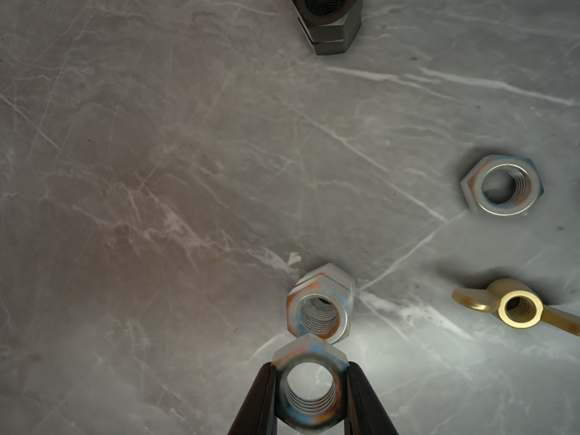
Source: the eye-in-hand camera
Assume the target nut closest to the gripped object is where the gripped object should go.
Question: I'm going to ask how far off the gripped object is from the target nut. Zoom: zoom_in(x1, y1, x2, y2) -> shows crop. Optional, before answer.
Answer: zoom_in(210, 185, 460, 435)
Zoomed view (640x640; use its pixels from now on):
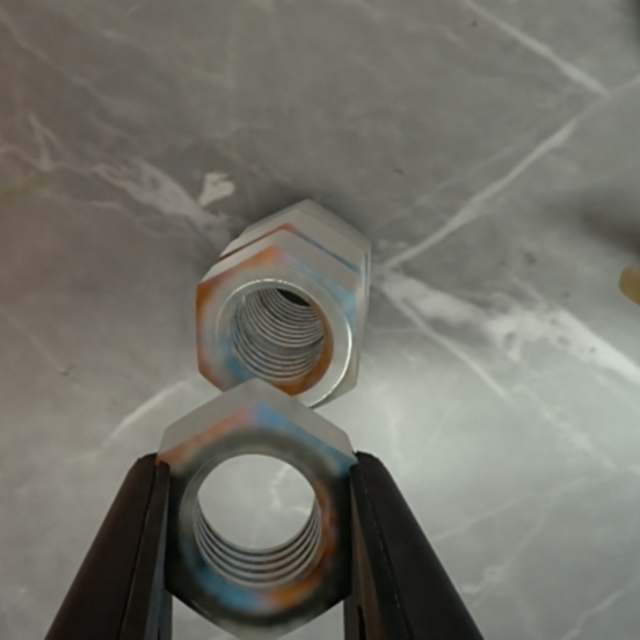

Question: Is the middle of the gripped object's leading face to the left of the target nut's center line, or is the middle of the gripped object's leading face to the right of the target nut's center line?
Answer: Right

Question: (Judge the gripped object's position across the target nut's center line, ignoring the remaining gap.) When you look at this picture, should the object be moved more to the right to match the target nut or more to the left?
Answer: left

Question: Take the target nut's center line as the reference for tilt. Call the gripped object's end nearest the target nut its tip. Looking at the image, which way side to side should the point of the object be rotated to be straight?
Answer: Right

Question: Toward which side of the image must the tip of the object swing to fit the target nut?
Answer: Right

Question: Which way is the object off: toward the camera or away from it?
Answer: Away from the camera, 11.4 mm.

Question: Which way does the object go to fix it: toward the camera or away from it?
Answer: Toward the camera, 11.4 mm.

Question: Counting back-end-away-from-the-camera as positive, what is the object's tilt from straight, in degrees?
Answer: -14 degrees

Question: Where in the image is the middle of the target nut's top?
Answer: (271, 339)

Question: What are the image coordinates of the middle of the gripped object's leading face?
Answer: (255, 482)

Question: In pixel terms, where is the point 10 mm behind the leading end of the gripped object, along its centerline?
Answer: (256, 517)

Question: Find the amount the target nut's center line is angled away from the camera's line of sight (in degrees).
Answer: 24

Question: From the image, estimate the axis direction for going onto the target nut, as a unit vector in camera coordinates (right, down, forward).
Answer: [0.26, -0.08, 0.96]

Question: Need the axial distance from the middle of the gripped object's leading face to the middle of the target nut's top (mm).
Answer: 15.3

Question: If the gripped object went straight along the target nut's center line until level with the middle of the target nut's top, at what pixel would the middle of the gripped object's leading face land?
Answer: (275, 423)

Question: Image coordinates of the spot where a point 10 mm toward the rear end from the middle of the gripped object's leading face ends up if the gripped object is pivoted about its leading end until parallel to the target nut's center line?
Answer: (238, 531)

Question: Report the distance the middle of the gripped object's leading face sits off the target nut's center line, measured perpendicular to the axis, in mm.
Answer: 12.4
